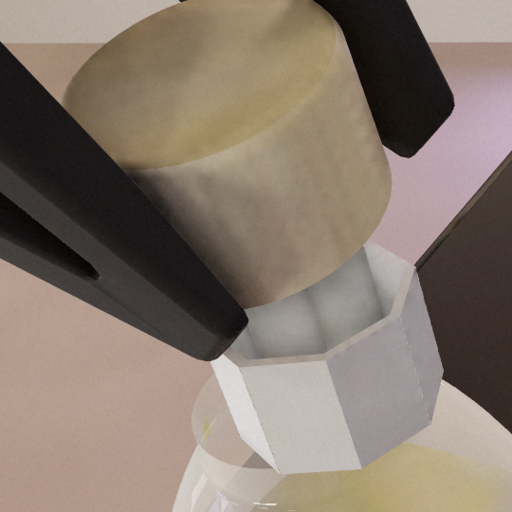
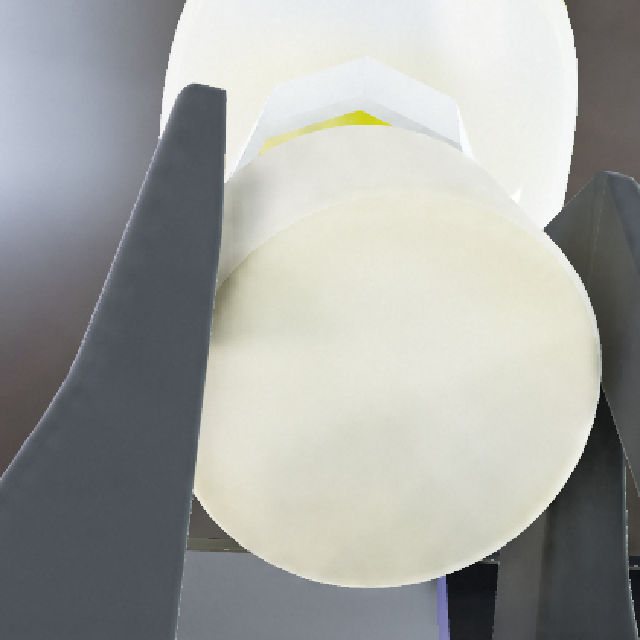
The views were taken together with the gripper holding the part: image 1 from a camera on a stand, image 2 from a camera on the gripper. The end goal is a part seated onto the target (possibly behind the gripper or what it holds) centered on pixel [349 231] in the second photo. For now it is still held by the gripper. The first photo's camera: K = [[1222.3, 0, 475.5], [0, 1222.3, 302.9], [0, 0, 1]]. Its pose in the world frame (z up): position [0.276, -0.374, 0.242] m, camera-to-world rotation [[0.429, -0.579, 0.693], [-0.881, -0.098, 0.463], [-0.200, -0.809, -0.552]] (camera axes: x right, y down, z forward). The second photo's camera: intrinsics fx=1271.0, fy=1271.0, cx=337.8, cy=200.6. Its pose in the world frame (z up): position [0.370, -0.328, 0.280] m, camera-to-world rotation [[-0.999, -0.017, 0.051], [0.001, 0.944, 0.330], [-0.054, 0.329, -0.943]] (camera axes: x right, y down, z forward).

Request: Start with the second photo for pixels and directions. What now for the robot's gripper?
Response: Tilt the part's rear end 10 degrees left and 5 degrees farther from the camera, pivoting on its leading end. Then slide it straight on.

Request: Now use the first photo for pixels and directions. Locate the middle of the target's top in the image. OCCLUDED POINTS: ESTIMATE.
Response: (309, 299)

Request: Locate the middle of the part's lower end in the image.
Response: (258, 209)

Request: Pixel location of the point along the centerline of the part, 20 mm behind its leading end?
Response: (195, 76)

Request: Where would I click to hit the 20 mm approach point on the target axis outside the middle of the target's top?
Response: (262, 162)

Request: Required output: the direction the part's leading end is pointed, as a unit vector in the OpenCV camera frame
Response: [0.22, 0.68, 0.70]

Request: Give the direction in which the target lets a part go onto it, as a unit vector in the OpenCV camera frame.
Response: [0.20, 0.81, 0.55]

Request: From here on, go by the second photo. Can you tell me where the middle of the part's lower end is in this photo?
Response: (355, 305)

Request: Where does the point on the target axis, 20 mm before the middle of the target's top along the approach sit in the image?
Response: (338, 312)

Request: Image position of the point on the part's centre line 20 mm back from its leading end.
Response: (393, 397)

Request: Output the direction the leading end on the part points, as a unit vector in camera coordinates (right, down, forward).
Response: [-0.13, -0.27, 0.95]

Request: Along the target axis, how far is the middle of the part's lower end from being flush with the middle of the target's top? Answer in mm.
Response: 14.1 mm

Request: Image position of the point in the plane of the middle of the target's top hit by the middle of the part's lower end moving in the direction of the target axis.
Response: (361, 249)

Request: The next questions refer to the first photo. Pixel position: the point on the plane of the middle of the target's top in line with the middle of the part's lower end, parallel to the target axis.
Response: (291, 303)
